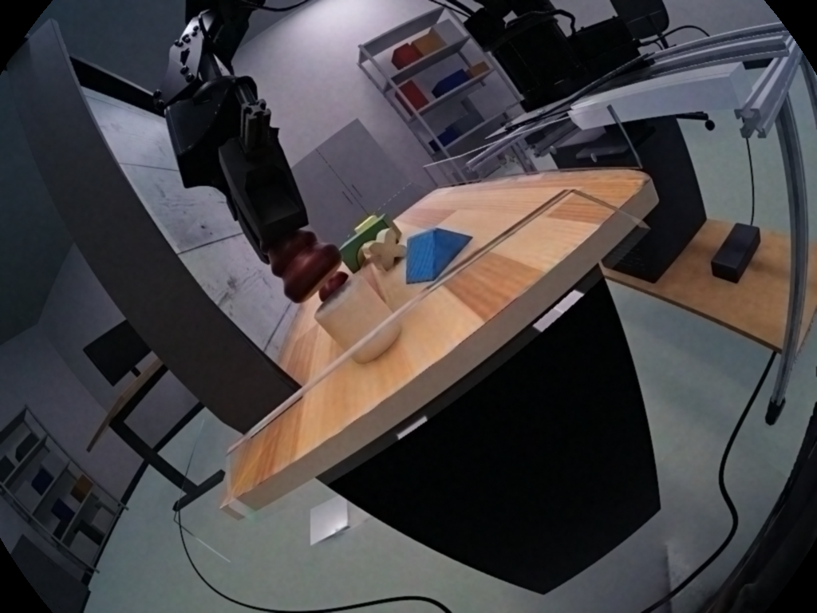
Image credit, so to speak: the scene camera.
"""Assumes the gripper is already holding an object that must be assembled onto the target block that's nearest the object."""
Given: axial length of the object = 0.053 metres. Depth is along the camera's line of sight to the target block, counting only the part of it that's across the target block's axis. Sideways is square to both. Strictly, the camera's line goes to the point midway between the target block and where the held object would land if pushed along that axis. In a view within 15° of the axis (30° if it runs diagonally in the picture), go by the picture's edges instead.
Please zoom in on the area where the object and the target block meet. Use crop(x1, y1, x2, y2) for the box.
crop(270, 210, 400, 340)
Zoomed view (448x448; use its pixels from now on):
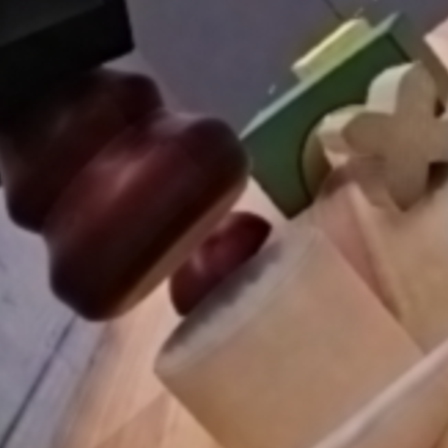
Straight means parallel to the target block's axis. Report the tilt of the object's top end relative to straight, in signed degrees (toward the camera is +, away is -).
-13°
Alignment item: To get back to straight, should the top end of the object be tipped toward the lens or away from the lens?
The top end should be tipped 13° toward the lens.
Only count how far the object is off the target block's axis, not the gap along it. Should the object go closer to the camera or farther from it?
Closer
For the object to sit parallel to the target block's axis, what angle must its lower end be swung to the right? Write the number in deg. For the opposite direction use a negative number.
-4
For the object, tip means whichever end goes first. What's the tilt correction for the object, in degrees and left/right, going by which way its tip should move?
4° left
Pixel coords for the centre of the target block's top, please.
(231, 295)
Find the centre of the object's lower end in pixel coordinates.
(182, 250)
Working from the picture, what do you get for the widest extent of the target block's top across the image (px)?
220 px
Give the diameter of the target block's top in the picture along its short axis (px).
41 px
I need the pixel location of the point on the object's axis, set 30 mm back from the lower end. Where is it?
(34, 101)
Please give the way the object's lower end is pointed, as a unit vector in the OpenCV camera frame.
[0.71, 0.70, 0.13]
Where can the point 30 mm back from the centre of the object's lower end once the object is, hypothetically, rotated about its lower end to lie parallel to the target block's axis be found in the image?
(40, 83)
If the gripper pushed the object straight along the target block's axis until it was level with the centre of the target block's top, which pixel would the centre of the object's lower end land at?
(216, 290)
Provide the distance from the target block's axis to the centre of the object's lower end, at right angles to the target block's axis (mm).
10 mm
